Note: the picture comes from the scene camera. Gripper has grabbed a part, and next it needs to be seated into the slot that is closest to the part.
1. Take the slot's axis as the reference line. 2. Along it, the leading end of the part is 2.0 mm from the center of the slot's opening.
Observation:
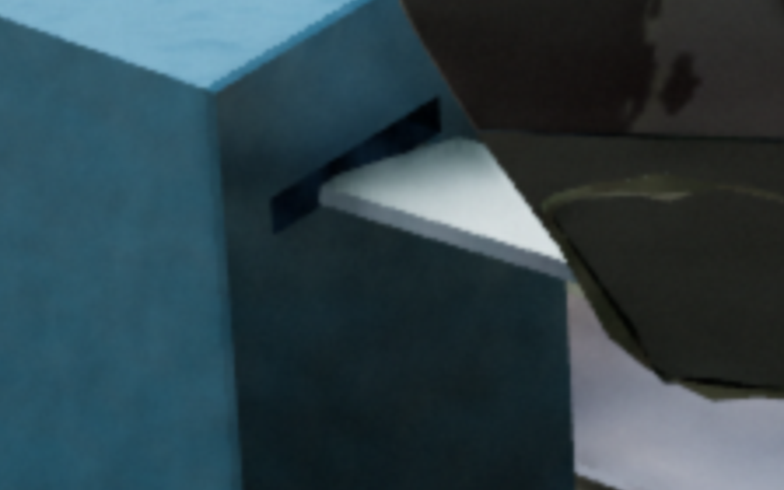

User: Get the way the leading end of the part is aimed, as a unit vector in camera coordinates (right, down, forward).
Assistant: [-0.83, -0.26, 0.50]
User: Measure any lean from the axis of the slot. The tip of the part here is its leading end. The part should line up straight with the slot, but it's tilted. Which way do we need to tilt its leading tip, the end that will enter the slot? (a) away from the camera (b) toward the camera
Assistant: a
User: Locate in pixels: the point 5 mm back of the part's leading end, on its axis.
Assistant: (451, 188)
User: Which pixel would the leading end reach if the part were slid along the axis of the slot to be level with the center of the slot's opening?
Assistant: (356, 158)
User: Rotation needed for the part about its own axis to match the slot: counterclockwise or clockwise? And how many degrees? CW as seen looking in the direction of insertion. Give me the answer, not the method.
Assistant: 13.2° counterclockwise
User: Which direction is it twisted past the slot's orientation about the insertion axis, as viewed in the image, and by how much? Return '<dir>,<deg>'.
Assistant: clockwise,13.2
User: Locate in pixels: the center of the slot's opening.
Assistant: (356, 164)
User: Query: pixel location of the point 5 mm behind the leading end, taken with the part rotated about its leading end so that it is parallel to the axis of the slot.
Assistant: (448, 190)
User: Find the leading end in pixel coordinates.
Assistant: (382, 167)
